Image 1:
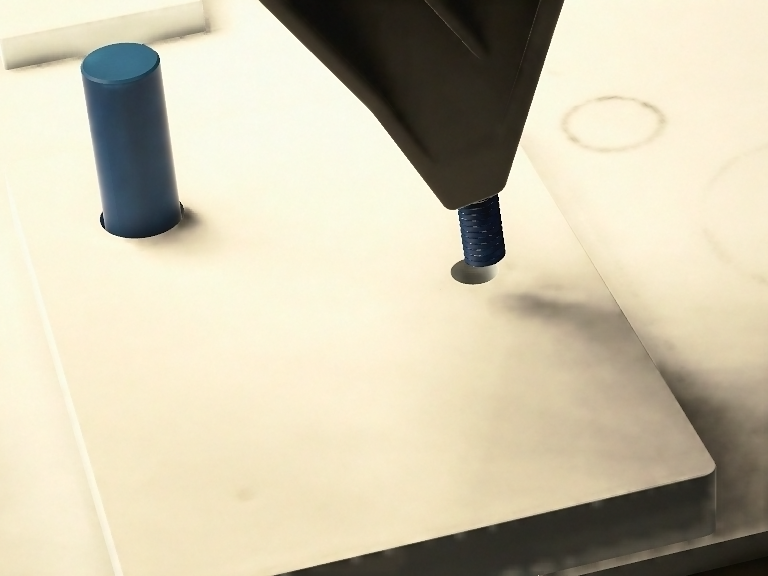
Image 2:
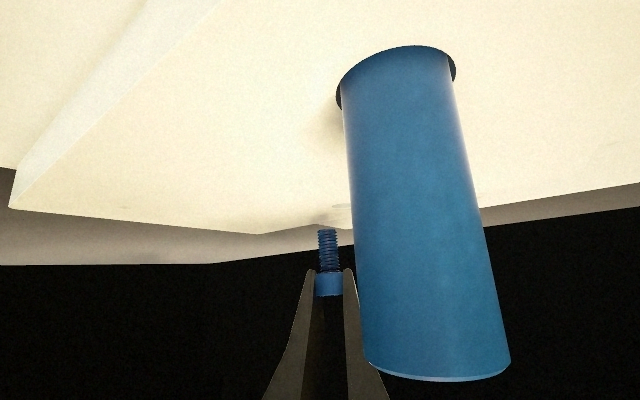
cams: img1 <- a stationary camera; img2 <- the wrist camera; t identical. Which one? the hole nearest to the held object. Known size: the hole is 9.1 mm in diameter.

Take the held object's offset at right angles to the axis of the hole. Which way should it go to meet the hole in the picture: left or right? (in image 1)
Left
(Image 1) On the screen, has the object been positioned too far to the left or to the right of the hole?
It has been positioned too far to the right.
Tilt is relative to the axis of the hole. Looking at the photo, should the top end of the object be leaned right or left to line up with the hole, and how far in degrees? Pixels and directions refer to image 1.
Right, 3°
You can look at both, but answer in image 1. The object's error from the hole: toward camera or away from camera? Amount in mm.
Toward camera, 8.4 mm.
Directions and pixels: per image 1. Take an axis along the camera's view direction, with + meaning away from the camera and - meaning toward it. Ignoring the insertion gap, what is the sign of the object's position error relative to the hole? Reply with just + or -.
-
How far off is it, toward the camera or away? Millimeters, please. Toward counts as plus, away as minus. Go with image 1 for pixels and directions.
+8.4 mm
